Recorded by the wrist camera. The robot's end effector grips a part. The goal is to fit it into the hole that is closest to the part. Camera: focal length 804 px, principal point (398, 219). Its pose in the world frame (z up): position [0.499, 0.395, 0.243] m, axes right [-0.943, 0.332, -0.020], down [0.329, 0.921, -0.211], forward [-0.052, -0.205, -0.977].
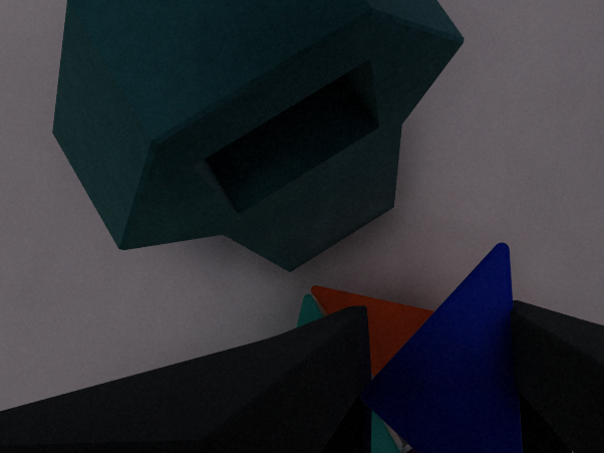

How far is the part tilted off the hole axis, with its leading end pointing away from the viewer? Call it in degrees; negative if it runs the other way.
1
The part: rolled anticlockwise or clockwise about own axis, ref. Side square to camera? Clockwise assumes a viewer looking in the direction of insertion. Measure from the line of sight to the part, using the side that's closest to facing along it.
clockwise
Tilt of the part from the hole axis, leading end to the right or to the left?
left
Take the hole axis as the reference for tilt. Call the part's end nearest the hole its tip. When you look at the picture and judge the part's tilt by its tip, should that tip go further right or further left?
The tip should go further right.
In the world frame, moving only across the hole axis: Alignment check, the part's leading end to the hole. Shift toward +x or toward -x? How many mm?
1.8 mm +x
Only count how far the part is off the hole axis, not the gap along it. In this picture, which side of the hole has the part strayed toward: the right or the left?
It has strayed toward the right.
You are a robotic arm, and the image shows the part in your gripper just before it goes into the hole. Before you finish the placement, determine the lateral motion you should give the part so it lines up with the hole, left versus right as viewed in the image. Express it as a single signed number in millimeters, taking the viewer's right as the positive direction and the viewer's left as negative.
-2.0 mm
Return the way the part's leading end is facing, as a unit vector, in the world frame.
[0.46, -0.89, -0.03]
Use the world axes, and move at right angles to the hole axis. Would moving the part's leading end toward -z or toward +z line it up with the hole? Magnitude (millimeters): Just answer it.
2.1 mm -z
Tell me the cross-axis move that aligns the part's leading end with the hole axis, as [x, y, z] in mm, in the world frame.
[1.8, 0.4, -2.1]
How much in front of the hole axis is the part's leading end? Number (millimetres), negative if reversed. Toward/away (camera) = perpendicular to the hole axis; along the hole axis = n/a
2.0
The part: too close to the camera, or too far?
Too close
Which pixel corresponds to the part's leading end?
(430, 327)
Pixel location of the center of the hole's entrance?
(297, 144)
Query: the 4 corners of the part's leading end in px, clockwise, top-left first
(501, 238), (487, 275), (373, 399), (356, 395)
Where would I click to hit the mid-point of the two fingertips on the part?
(434, 344)
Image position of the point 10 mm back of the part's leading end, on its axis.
(482, 375)
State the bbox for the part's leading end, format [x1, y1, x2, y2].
[356, 238, 501, 399]
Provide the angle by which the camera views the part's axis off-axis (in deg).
86
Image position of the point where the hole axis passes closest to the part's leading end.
(420, 335)
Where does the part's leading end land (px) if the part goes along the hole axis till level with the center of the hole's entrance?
(306, 133)
